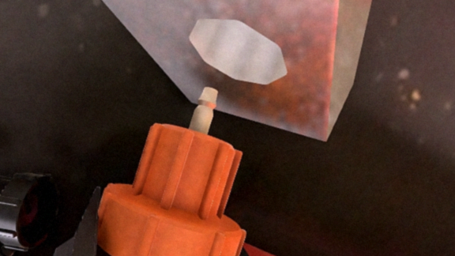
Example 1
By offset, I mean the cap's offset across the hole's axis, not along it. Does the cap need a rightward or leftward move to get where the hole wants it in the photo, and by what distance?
Rightward, 3 mm

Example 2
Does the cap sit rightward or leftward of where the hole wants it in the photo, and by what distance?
Leftward, 3 mm

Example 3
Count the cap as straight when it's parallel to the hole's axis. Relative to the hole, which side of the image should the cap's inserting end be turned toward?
Right

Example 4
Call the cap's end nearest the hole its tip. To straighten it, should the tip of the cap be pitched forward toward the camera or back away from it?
The tip should be pitched back away from the camera.

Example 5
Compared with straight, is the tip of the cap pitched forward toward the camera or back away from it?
The tip is pitched forward toward the camera.

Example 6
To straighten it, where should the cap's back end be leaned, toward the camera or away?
It should be leaned toward the camera.

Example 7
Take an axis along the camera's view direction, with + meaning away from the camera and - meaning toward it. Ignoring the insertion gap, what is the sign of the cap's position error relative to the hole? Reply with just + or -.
+

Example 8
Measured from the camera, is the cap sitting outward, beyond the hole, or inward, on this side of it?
Outward
